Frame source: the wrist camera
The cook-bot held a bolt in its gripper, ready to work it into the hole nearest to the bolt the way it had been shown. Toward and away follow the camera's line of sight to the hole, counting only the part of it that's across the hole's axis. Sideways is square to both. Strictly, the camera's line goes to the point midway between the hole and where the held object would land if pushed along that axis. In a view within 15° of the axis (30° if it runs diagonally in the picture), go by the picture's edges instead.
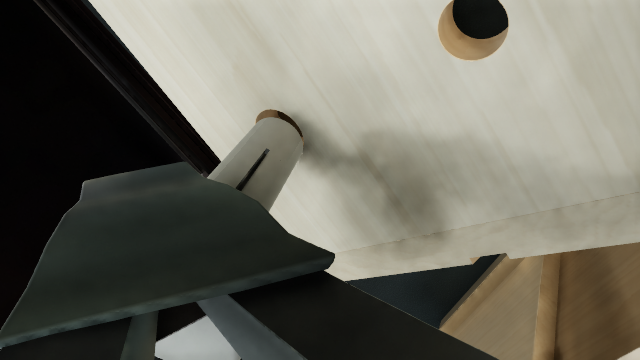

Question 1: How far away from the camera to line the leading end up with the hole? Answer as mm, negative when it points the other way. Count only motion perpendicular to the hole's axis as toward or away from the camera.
5.0

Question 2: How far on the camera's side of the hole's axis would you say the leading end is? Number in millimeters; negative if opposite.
5.0

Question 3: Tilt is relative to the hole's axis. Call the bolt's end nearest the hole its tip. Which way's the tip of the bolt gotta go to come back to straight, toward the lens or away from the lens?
Toward

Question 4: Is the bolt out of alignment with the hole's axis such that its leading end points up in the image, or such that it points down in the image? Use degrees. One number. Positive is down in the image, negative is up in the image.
-6
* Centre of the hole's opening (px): [278, 134]
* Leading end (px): [278, 140]
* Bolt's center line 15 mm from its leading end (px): [253, 174]
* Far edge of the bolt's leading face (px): [264, 154]
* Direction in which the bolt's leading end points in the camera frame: [0.32, -0.61, 0.72]

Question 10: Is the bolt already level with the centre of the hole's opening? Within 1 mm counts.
No
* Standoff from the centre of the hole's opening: 6.3 mm
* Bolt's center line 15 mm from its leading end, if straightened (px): [245, 172]
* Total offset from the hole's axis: 5.1 mm
